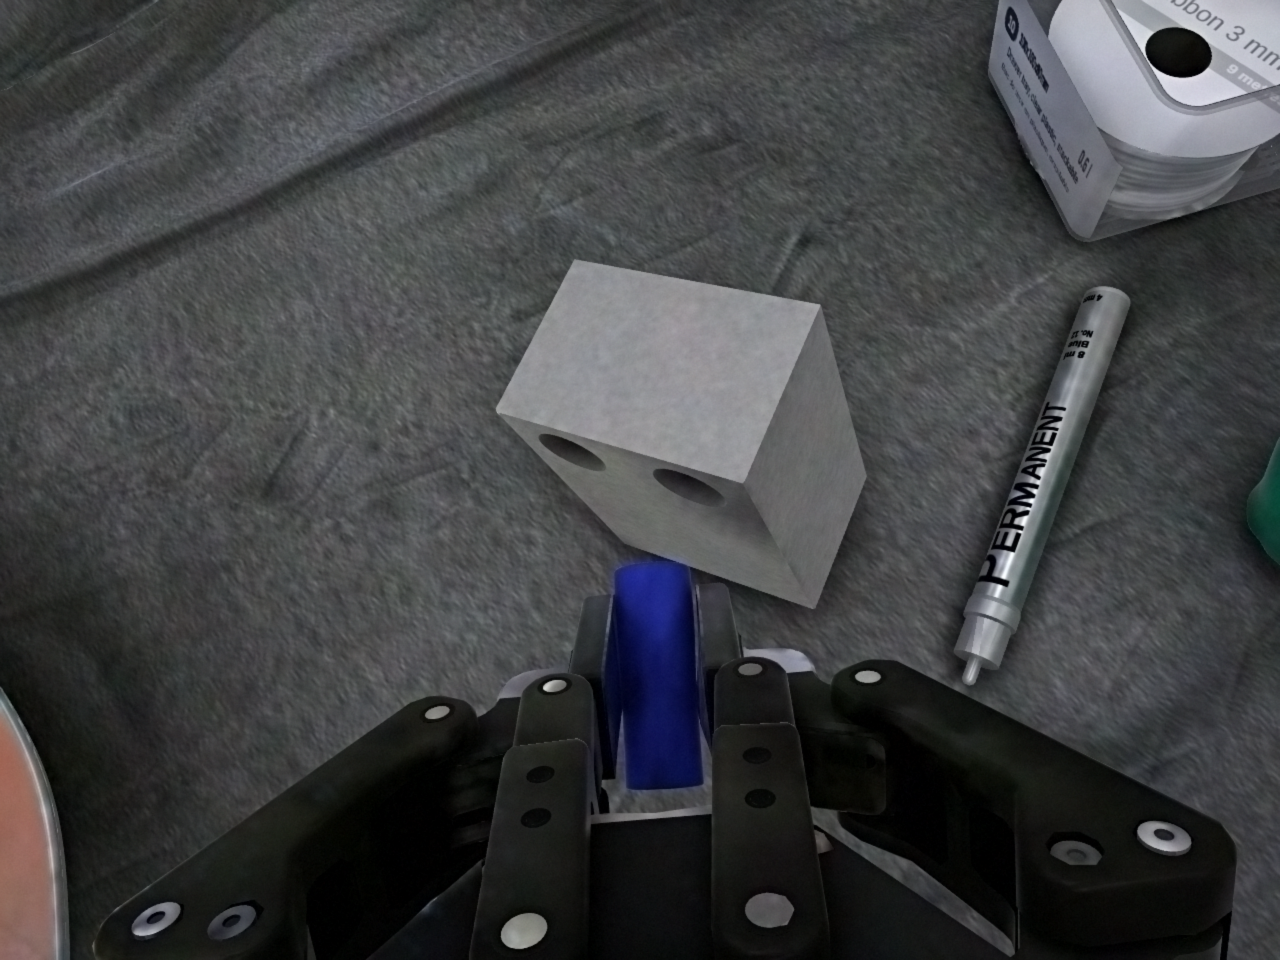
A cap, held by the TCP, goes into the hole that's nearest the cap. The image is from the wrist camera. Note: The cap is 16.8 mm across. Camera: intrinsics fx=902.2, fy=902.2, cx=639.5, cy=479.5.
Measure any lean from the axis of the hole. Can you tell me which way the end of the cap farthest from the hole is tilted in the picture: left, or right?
Right
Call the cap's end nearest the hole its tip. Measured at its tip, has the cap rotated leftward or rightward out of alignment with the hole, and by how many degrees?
Leftward, 27°
